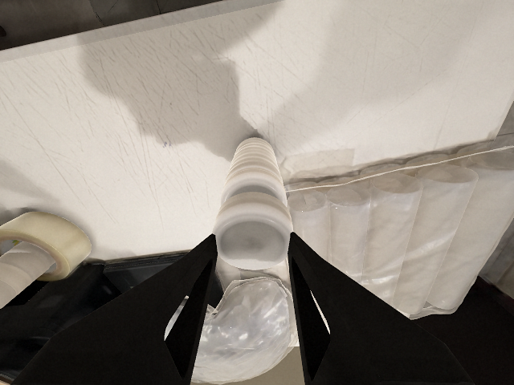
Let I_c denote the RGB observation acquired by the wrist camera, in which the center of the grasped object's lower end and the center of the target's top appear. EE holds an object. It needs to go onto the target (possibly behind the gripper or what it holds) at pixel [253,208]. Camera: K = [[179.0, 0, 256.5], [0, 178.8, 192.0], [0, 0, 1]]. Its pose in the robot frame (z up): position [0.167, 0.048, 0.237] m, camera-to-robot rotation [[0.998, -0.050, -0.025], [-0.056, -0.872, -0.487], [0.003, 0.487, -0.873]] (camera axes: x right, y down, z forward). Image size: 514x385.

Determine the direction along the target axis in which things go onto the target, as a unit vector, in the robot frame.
[0.00, 0.00, -1.00]
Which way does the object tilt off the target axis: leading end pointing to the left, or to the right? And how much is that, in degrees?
Right, 1°
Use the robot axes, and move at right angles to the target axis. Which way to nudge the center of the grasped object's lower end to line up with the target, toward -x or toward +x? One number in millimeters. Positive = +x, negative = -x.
+0.1
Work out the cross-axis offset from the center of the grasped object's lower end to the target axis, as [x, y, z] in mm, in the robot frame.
[0.1, 4.7, 0.0]
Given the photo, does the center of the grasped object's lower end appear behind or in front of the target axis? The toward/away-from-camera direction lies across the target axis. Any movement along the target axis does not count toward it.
Behind
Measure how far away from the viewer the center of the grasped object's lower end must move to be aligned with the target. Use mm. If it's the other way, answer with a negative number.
-4.7
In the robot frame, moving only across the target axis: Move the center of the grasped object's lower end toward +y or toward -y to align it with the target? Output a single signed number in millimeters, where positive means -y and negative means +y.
-4.7
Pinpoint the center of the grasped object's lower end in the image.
(253, 223)
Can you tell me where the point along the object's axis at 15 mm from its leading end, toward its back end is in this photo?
(252, 239)
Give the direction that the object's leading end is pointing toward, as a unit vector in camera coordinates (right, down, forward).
[0.02, -0.52, 0.85]
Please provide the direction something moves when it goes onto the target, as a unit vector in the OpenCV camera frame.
[0.00, -0.49, 0.87]
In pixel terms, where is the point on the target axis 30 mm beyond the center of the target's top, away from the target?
(253, 235)
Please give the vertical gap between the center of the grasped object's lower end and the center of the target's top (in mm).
12.3 mm
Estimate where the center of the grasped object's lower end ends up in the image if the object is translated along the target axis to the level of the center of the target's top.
(253, 213)
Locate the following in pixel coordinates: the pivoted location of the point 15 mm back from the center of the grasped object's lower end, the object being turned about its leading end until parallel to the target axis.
(253, 238)
